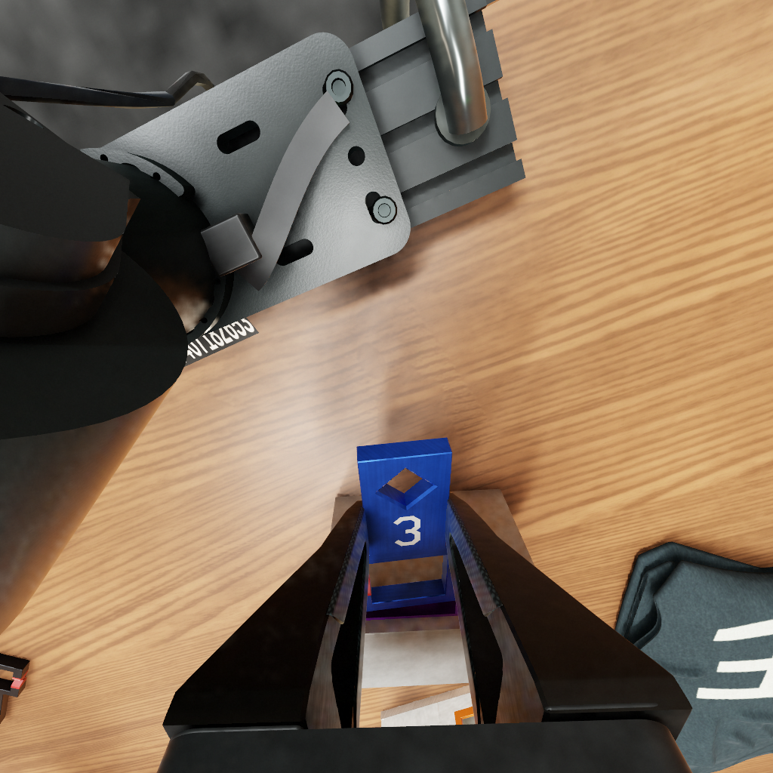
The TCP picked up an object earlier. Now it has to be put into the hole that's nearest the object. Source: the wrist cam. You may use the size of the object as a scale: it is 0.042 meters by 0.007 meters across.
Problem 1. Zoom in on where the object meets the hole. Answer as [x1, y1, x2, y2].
[250, 350, 540, 640]
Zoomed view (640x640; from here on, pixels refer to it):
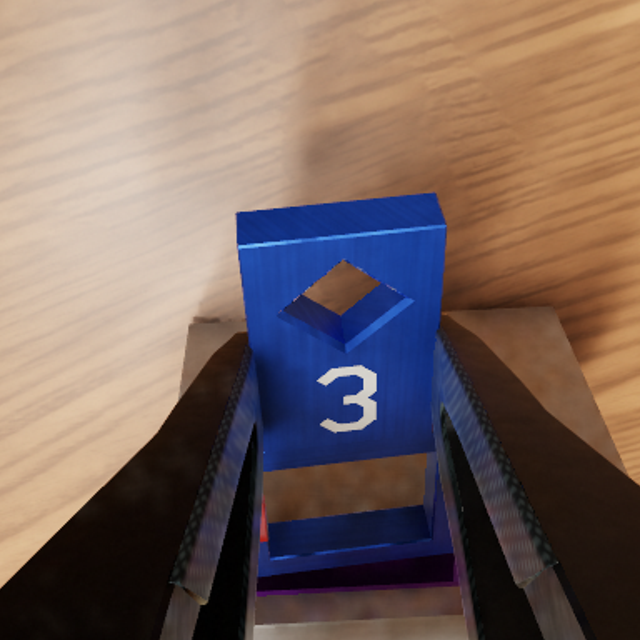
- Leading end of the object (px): [349, 547]
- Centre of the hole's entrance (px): [348, 567]
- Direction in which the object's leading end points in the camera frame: [0.05, 0.83, 0.56]
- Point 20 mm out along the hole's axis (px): [346, 494]
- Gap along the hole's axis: 4.9 mm
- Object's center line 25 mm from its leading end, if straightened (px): [346, 453]
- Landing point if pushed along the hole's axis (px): [349, 564]
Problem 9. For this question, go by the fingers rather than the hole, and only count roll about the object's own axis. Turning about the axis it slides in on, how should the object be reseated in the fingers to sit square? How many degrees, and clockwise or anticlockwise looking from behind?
5 degrees clockwise
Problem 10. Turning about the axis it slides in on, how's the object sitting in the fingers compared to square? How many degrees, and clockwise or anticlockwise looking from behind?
5 degrees anticlockwise
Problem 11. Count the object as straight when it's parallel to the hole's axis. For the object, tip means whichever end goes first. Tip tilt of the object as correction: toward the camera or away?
As correction, the tip should be tilted 10° toward the camera.
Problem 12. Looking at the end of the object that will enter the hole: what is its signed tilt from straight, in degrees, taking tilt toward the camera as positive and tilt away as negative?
-10°
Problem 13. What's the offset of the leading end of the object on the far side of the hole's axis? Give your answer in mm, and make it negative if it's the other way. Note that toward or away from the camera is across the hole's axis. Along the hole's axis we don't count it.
0.5
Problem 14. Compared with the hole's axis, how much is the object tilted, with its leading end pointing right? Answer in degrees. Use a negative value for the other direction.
0
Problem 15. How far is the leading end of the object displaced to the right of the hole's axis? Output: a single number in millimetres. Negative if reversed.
0.3
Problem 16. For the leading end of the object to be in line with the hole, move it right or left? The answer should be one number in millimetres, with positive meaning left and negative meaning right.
0.3
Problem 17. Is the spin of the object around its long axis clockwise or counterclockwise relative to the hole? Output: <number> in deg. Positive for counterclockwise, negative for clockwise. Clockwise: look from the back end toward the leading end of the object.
4
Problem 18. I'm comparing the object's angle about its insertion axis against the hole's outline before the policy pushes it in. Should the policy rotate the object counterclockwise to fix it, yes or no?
No.
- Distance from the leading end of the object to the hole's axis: 0.6 mm
